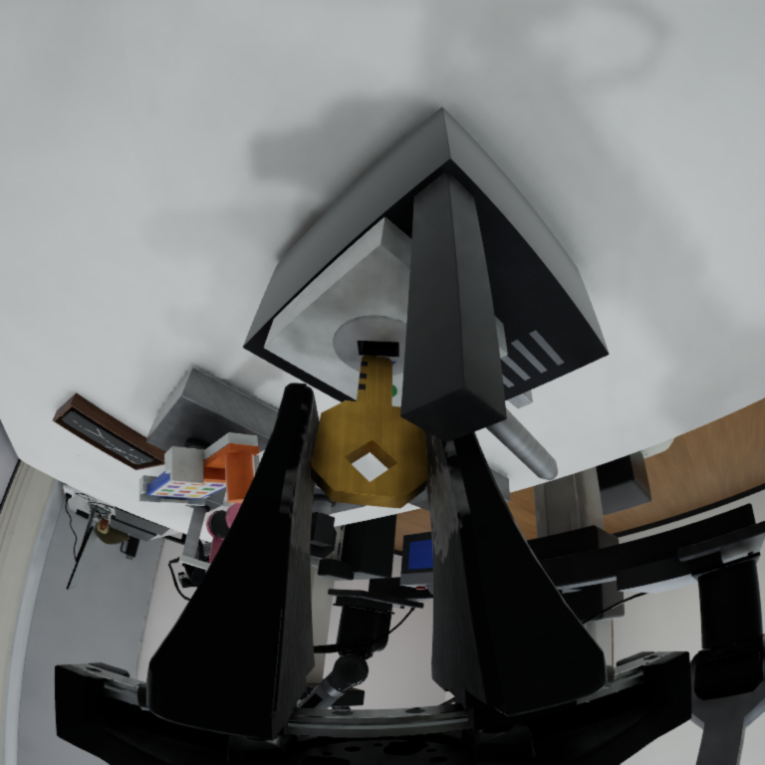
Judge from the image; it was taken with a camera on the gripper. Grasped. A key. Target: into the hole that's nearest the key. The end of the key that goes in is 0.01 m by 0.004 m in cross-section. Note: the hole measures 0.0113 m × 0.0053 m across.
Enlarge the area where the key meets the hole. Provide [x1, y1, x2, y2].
[310, 290, 480, 460]
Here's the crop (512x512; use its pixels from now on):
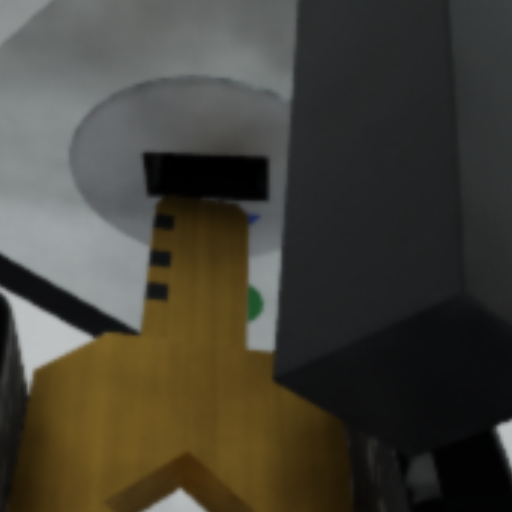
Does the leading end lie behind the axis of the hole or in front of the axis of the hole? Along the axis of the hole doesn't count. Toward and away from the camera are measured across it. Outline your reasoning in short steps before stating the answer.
Leading end at x=201, y=205, hole at x=206, y=177
Gap along the axis ≈ 1.8 mm
Pushed straight in, it lands at x=202, y=193
Its miss has a component of 16.4 px away from the viewer
Scale that way ≈ 5.9 px/mm
Offset = 16.4 / 5.9 = 2.8 mm
Answer: behind
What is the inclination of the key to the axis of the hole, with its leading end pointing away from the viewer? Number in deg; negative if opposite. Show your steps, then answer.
If it were straight, the key would be seen about 51° from end-on
It's seen about 37° from end-on
Its rear end leans 51 - 37 = 14° toward the viewer, so its leading end points away from the viewer
Answer: 14
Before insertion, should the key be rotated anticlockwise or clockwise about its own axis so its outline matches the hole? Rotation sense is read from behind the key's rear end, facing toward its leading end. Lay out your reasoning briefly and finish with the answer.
Across its leading end, its midline runs from x=160, y=200 to x=242, y=210
Matched to the hole, that would run from x=159, y=205 to x=242, y=205
So it's rolled about 9° clockwise
Answer: anticlockwise
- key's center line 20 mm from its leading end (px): x=193, y=330
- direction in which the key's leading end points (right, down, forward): [0.03, -0.64, 0.76]
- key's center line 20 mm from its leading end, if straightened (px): x=182, y=362
